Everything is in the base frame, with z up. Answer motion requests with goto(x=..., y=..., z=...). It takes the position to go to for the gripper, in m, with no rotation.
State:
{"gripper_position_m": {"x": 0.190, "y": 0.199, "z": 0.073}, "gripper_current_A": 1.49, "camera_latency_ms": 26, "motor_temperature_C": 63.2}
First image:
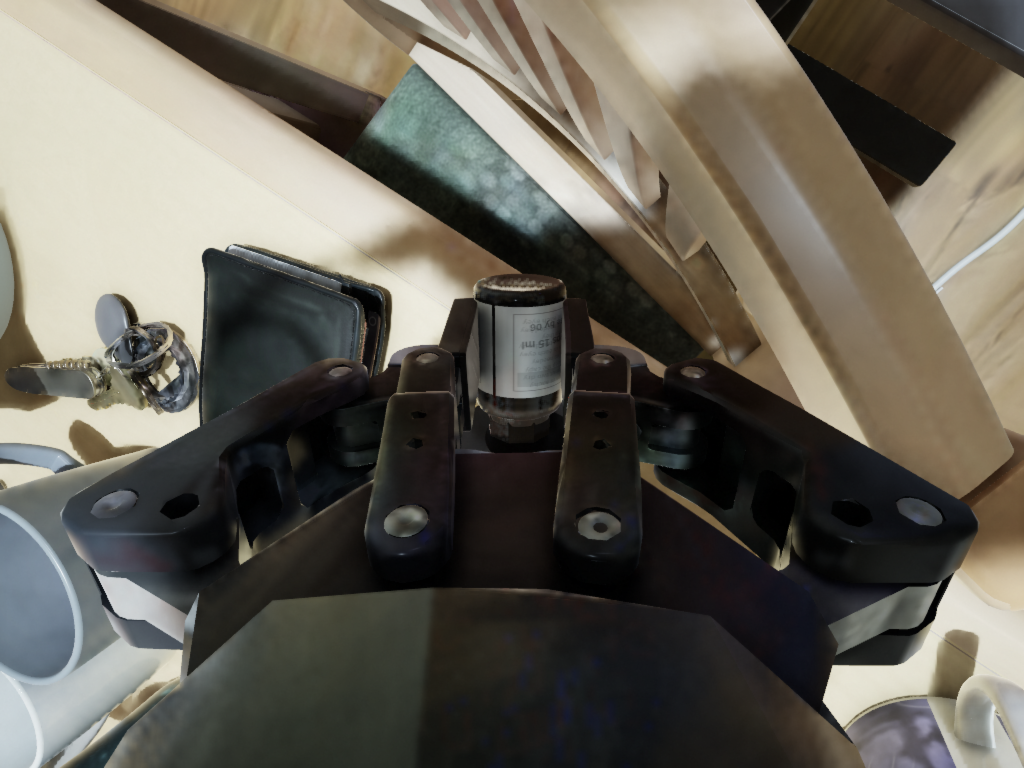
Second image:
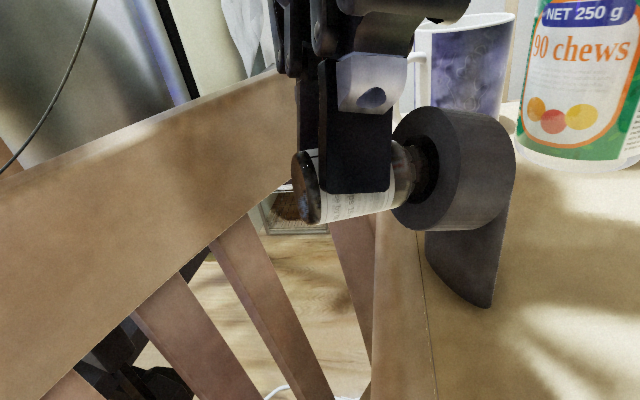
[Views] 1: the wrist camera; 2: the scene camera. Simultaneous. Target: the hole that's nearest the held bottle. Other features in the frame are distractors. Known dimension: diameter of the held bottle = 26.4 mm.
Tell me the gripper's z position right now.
0.073 m
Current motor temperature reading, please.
63.2 C
